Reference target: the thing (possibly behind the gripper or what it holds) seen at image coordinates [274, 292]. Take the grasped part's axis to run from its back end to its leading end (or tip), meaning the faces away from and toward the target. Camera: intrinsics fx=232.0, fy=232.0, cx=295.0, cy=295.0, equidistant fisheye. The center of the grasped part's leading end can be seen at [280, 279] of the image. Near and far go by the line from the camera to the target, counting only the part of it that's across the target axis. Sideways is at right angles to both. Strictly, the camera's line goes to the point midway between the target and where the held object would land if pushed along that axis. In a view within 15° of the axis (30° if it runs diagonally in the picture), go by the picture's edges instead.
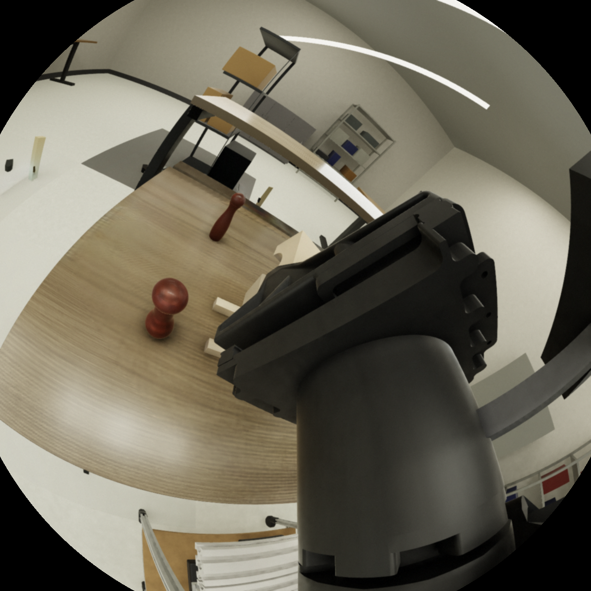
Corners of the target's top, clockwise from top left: [262, 272], [289, 288], [287, 313], [256, 297]
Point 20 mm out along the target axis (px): [289, 277]
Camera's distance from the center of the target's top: 18.9 cm
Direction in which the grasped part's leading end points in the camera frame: [-0.77, 0.35, 0.54]
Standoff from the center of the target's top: 11 mm
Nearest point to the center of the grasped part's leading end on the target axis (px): [281, 284]
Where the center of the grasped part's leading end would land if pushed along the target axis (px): [272, 287]
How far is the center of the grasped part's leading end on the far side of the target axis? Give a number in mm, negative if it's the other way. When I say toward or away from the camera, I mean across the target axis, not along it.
3
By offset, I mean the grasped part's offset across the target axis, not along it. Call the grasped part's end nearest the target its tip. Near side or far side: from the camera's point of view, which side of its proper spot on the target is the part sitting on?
Far side
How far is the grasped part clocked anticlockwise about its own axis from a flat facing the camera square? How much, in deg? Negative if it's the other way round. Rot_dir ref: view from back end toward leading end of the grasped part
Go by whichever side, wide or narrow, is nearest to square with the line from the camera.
29
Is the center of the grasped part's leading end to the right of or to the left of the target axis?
Left
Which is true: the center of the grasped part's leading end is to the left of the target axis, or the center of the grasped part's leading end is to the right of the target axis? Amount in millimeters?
Left, 4 mm
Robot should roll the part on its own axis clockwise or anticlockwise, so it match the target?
anticlockwise
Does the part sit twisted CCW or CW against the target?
It sits twisted 4° CW.
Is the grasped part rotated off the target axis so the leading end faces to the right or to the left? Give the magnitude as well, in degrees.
Left, 15°
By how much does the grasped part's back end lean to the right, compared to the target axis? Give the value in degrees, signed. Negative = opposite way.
15
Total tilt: 15°
